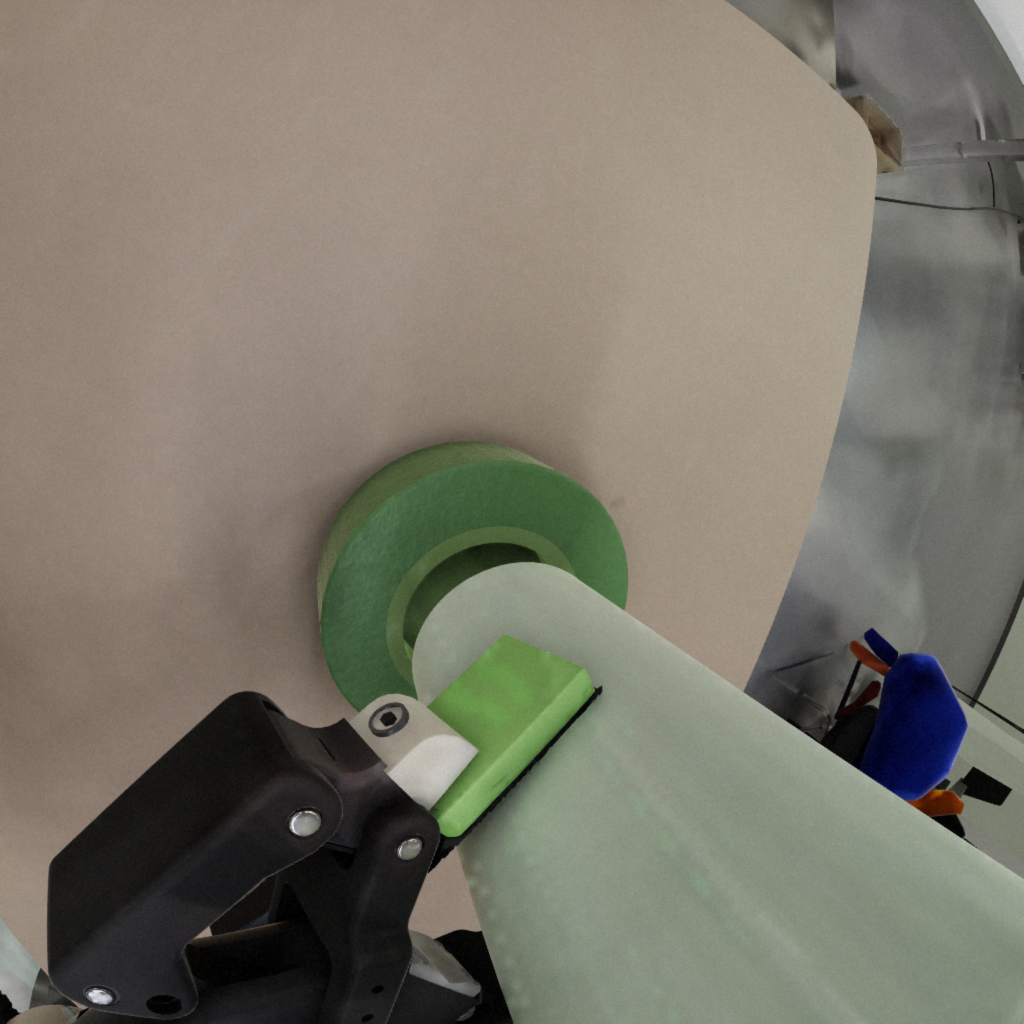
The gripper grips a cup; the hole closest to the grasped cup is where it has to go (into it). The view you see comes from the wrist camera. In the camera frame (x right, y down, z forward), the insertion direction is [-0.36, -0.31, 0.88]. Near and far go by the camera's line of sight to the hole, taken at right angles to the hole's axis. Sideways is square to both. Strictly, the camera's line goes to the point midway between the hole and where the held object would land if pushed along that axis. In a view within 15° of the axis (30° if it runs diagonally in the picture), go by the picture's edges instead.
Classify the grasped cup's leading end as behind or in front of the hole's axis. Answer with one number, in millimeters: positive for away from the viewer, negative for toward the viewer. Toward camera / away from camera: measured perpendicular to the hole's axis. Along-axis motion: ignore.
-13.1
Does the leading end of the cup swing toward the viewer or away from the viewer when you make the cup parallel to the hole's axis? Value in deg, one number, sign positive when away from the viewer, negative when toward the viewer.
-1
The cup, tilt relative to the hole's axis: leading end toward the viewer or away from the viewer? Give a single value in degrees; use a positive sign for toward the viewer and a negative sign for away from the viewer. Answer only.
-1
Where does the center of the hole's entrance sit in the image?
(488, 623)
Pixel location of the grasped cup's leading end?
(508, 651)
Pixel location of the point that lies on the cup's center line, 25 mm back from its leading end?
(538, 694)
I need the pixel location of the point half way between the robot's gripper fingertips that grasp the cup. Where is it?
(636, 732)
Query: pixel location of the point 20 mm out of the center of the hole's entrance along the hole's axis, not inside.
(505, 648)
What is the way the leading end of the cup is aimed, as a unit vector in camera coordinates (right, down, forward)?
[-0.35, -0.30, 0.89]
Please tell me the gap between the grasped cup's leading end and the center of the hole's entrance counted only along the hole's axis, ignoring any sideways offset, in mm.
38.2
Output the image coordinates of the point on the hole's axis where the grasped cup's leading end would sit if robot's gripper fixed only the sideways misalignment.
(523, 675)
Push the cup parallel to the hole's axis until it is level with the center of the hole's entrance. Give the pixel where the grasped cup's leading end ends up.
(474, 599)
